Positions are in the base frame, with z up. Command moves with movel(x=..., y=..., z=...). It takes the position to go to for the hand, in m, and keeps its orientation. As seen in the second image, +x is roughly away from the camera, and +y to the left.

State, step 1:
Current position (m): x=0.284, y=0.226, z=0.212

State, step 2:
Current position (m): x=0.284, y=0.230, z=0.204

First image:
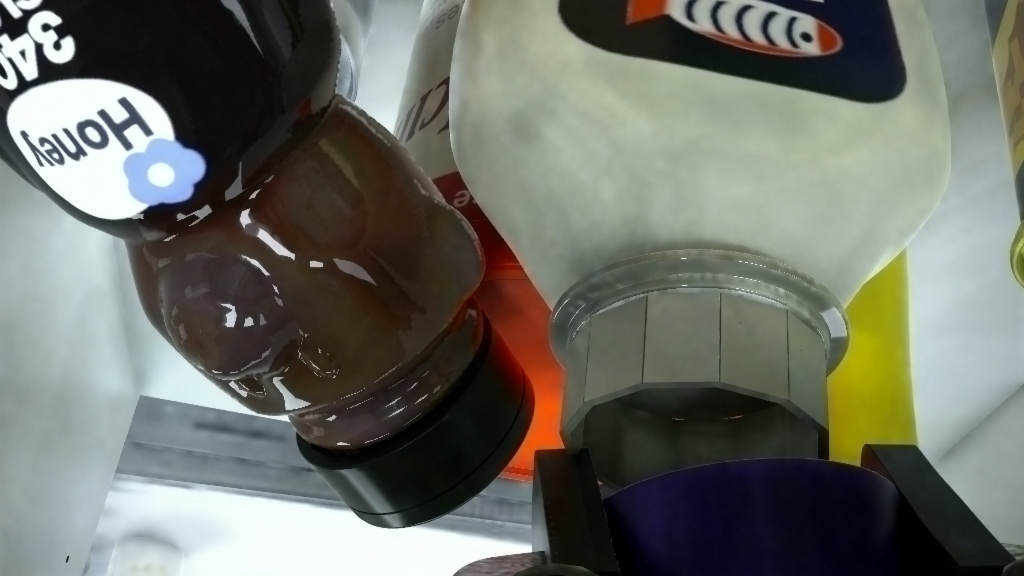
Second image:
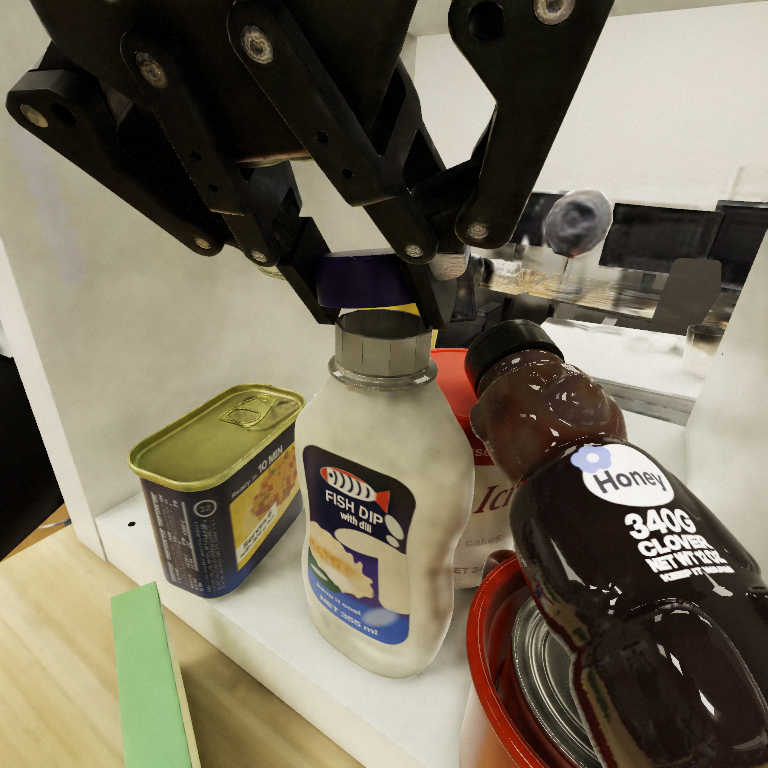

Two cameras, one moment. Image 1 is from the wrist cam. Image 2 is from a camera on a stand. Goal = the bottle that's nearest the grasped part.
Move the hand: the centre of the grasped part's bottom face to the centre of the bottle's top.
movel(x=0.276, y=0.227, z=0.198)

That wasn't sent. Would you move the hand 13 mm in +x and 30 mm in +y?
movel(x=0.297, y=0.260, z=0.204)

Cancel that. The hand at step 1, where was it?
x=0.284, y=0.226, z=0.212
